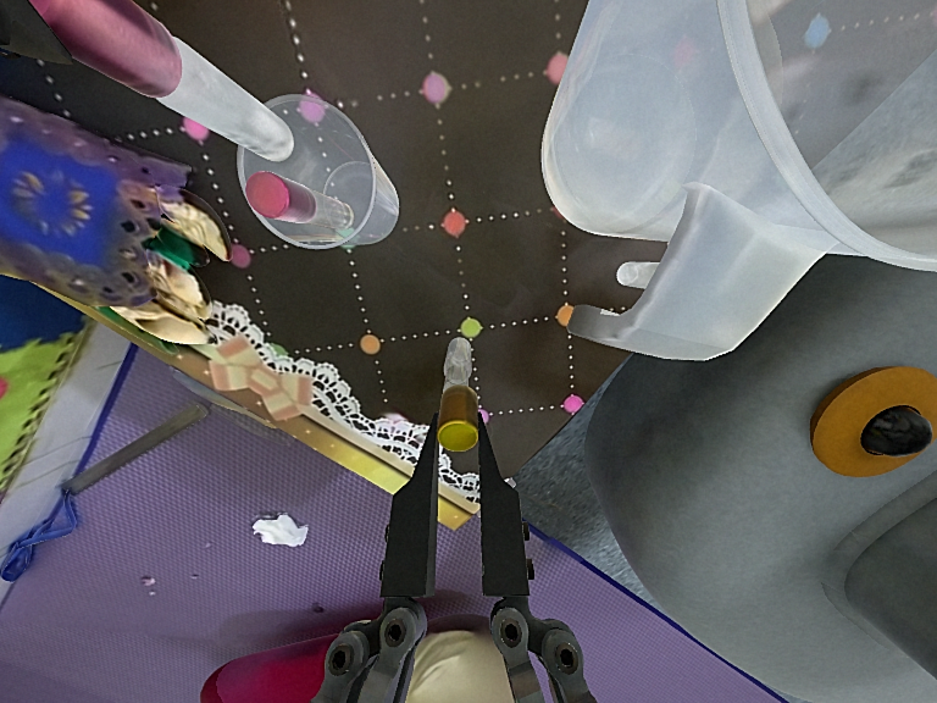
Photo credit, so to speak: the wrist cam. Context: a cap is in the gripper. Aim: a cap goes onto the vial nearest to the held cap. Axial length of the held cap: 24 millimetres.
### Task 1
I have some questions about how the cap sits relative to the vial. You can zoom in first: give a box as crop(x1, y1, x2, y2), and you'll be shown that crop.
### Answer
crop(400, 350, 530, 480)
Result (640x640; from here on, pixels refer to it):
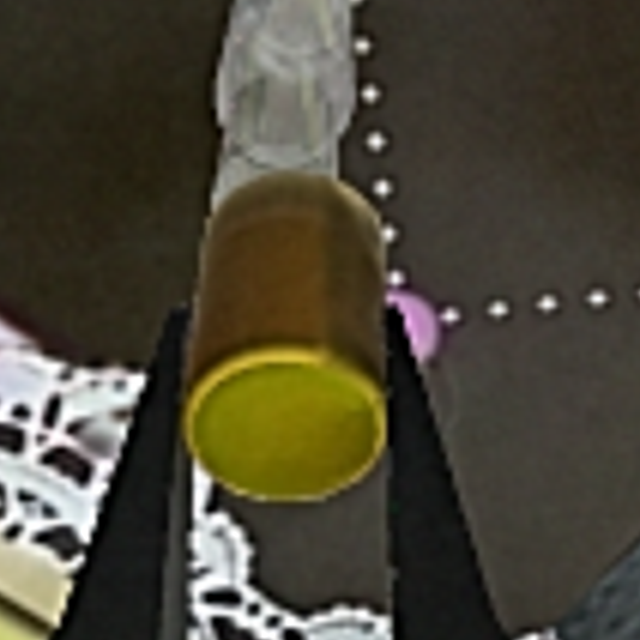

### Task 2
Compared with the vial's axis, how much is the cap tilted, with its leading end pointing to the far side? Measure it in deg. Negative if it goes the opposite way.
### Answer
-11.7

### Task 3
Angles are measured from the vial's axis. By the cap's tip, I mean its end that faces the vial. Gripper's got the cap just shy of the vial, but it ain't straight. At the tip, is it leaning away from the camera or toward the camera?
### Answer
Toward
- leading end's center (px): [294, 245]
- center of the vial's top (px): [275, 201]
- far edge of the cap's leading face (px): [289, 314]
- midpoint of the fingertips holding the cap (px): [287, 306]
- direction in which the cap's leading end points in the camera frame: [0.00, -0.49, 0.87]
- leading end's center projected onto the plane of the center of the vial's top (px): [296, 198]
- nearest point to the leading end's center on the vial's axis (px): [272, 248]
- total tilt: 11.7°
